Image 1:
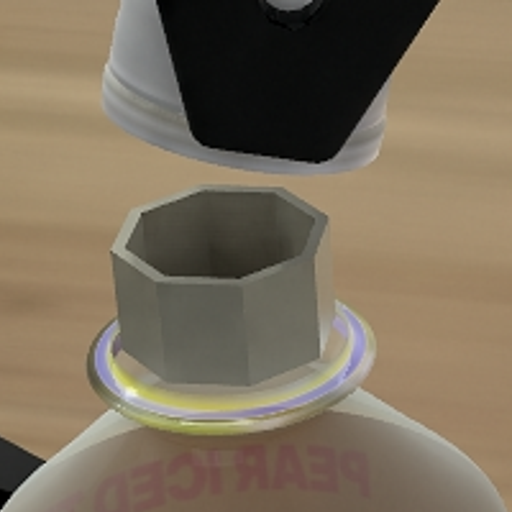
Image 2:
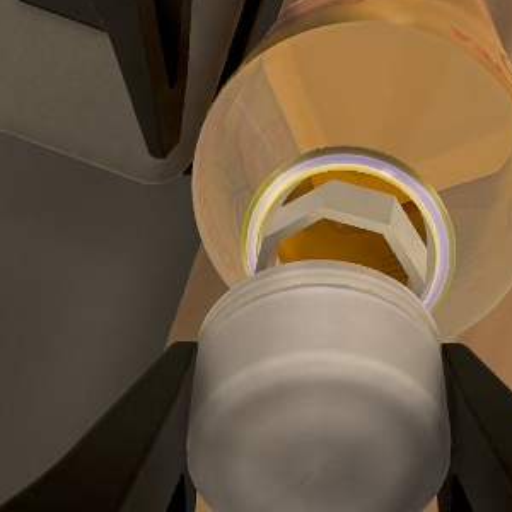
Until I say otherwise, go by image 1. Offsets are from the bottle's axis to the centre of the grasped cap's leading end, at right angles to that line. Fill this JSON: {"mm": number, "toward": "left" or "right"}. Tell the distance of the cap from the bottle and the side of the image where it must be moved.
{"mm": 3.1, "toward": "left"}
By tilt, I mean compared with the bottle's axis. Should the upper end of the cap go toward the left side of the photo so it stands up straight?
Yes
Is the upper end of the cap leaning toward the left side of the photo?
No
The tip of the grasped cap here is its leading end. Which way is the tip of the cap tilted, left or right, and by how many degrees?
Left, 14.1 degrees
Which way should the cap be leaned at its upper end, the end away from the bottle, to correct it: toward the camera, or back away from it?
Toward the camera
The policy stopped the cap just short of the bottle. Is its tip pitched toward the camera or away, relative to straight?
Its tip is pitched toward the camera.
